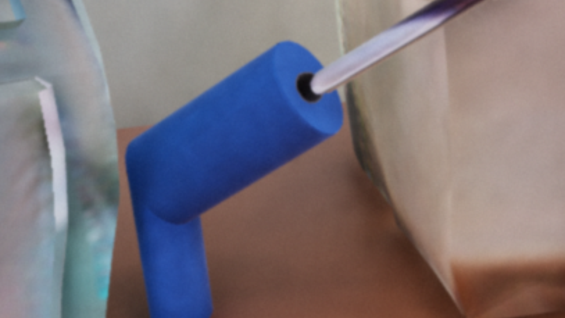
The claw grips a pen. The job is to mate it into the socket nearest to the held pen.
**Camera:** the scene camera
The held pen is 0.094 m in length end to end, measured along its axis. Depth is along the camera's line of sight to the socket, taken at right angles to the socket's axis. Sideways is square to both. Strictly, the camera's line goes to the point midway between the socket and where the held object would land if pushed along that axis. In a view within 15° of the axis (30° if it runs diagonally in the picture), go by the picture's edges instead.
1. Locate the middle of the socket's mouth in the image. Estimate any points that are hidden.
(309, 87)

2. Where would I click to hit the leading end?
(317, 86)

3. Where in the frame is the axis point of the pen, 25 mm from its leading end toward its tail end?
(427, 17)

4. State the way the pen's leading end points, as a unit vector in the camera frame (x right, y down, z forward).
[-0.81, 0.44, 0.39]

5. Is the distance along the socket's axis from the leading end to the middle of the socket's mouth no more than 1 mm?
no

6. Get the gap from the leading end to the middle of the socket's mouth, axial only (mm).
3.4 mm

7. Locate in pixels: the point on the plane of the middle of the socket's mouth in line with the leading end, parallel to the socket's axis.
(303, 95)

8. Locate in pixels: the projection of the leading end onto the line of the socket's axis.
(323, 78)

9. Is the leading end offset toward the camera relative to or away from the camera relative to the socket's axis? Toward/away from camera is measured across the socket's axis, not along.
toward

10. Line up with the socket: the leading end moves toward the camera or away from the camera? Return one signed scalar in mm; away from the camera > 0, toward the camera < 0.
4.0

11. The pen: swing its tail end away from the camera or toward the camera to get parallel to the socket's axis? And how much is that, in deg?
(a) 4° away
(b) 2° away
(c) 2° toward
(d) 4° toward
d

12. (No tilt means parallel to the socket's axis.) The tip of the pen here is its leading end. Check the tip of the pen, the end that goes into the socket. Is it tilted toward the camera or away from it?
Toward the camera
